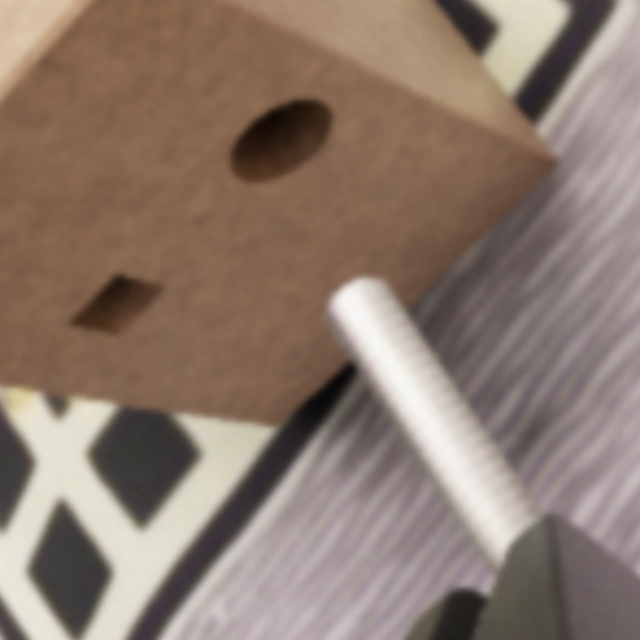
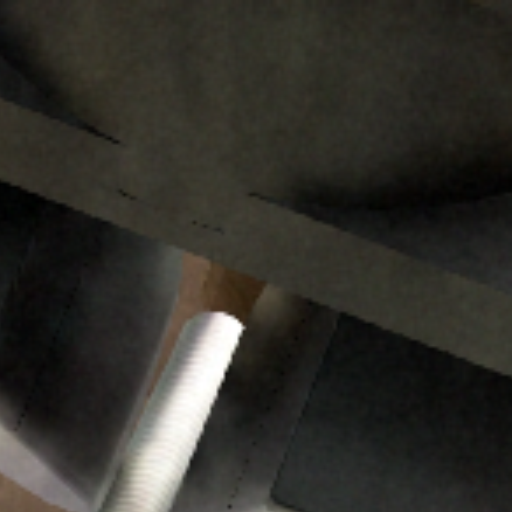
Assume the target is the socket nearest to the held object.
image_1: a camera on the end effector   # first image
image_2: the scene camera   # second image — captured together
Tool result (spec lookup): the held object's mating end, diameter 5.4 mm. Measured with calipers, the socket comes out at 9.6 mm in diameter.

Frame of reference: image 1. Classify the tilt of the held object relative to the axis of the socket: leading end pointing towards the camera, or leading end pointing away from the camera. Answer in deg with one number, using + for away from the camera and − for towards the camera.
-5
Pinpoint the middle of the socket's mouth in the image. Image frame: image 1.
[281, 141]
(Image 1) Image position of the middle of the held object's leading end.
[350, 294]
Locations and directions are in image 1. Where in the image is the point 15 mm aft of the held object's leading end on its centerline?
[454, 449]
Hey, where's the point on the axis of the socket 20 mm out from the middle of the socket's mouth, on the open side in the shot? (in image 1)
[404, 325]
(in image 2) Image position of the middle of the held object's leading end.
[217, 339]
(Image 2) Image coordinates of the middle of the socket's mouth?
[259, 289]
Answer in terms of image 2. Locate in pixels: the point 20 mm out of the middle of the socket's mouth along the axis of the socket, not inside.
[229, 380]
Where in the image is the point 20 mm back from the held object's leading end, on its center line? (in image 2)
[166, 448]
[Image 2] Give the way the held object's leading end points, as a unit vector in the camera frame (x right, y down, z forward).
[0.14, -0.43, 0.89]
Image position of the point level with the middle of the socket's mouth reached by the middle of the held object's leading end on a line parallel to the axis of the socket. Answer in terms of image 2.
[240, 271]
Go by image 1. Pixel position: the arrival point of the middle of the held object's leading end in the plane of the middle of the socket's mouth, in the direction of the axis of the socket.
[261, 156]
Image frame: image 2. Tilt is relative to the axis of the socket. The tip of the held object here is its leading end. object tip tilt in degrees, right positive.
3
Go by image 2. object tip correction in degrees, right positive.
-3
